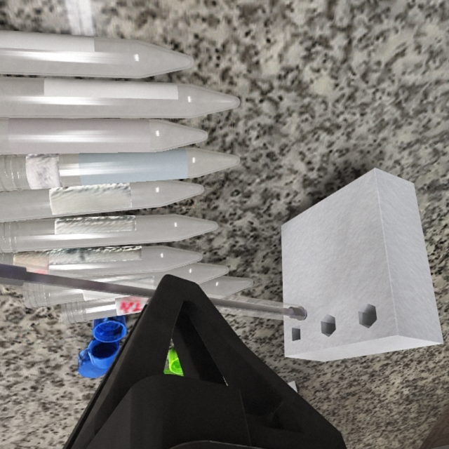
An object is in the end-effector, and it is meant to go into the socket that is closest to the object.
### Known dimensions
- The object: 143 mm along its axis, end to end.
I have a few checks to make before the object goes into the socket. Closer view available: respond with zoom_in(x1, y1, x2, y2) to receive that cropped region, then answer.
zoom_in(200, 250, 340, 390)
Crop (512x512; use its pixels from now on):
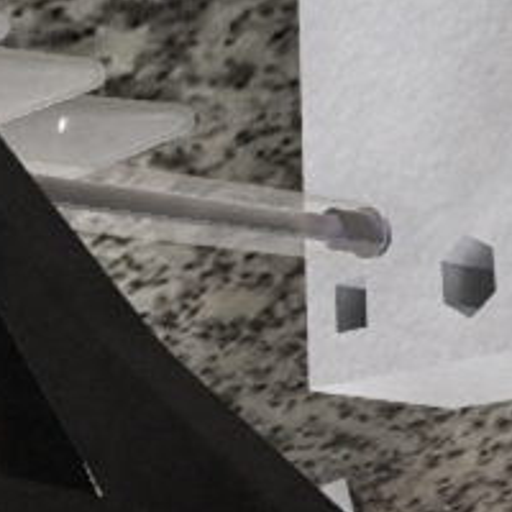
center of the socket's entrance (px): (467,275)
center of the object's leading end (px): (375,234)
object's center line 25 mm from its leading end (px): (234,215)
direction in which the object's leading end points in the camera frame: [0.79, 0.21, 0.57]
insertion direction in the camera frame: [0.88, 0.23, 0.42]
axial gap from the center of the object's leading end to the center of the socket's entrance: 14 mm
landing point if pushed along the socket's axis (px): (457,249)
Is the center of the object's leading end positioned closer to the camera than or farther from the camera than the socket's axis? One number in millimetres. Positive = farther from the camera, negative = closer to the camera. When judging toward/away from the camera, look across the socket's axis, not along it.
3
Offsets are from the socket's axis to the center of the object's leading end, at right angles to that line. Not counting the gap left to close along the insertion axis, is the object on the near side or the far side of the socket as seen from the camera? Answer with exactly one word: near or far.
far
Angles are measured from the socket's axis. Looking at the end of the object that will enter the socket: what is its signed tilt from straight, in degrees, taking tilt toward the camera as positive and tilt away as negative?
-10°
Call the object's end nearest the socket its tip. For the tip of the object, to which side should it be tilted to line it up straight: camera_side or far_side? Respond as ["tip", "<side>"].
["tip", "camera_side"]
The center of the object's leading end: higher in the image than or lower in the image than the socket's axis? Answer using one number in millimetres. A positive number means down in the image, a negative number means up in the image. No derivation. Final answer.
-3
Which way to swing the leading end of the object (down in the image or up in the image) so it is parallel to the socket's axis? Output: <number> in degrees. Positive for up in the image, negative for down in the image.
-2
